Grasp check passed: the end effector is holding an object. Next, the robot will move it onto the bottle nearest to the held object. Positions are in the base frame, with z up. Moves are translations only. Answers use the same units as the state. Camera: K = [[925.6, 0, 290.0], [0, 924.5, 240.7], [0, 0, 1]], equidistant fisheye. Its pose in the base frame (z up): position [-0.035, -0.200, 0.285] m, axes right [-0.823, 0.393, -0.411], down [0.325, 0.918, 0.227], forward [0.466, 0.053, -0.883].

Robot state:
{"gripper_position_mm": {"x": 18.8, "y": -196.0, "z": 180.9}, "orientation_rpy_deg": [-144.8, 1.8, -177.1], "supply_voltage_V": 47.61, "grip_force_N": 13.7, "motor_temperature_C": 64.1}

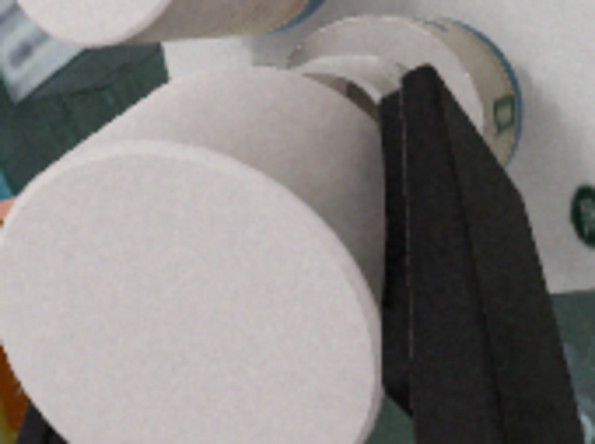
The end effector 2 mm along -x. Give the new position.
{"x": 16.8, "y": -196.0, "z": 180.9}

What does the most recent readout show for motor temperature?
64.1 C
